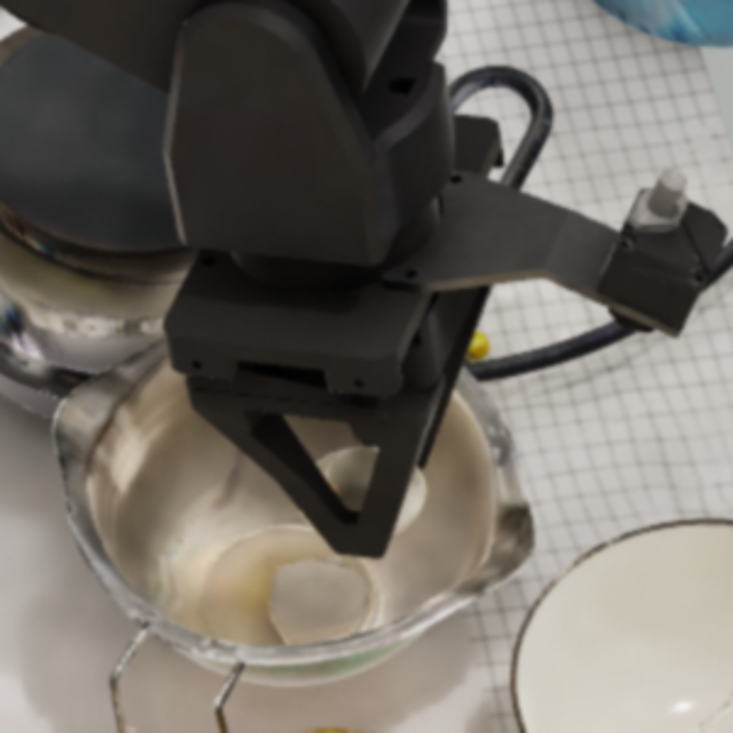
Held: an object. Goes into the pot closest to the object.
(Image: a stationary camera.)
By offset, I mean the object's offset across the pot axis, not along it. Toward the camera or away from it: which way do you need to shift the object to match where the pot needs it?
Away

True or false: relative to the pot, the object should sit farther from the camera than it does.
True

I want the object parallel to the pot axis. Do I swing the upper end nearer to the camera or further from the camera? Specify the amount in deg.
Nearer, 10°

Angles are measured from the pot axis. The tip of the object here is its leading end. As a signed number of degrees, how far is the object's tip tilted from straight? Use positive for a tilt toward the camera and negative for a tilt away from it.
+10°

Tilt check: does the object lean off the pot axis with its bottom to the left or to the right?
Right

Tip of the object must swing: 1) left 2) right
1
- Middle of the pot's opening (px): [291, 480]
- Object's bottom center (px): [362, 504]
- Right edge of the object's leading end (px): [425, 499]
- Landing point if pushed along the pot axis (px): [362, 512]
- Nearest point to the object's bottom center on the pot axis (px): [291, 472]
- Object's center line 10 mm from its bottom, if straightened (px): [362, 482]
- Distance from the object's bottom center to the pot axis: 22.8 mm
